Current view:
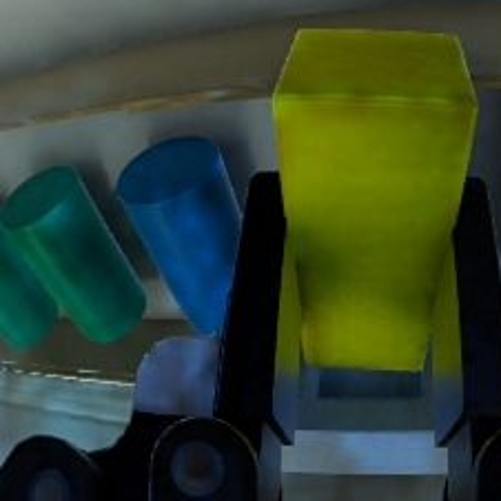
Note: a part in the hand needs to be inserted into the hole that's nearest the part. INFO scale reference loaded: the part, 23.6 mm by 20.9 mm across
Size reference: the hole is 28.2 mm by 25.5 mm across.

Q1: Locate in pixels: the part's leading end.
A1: (365, 327)
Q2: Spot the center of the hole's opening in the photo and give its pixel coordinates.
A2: (365, 352)
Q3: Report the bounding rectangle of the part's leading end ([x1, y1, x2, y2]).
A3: [304, 286, 422, 373]
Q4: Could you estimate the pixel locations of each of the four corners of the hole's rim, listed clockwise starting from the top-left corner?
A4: (314, 311), (421, 309), (423, 397), (303, 397)
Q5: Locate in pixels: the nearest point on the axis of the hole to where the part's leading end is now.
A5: (358, 308)
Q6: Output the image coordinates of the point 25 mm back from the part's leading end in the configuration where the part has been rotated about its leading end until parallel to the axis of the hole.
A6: (352, 245)
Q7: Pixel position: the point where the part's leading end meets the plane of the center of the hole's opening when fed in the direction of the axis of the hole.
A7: (371, 370)
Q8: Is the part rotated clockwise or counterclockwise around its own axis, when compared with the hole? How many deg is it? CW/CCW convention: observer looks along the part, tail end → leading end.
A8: 0.1 degrees clockwise
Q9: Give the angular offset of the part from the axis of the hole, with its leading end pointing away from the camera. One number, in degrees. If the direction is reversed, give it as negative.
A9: 1.8
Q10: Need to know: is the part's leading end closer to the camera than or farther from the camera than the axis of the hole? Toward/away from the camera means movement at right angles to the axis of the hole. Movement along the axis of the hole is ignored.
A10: Closer
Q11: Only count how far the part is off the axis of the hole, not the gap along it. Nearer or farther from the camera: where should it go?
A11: farther
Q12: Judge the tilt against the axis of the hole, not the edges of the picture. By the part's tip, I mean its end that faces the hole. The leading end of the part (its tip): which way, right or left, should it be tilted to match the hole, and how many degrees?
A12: Right, 6.3°
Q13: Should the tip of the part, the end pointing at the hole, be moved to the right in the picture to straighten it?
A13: Yes
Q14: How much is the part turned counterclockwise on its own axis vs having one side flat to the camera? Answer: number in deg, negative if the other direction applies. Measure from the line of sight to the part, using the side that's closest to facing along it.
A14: 0.0
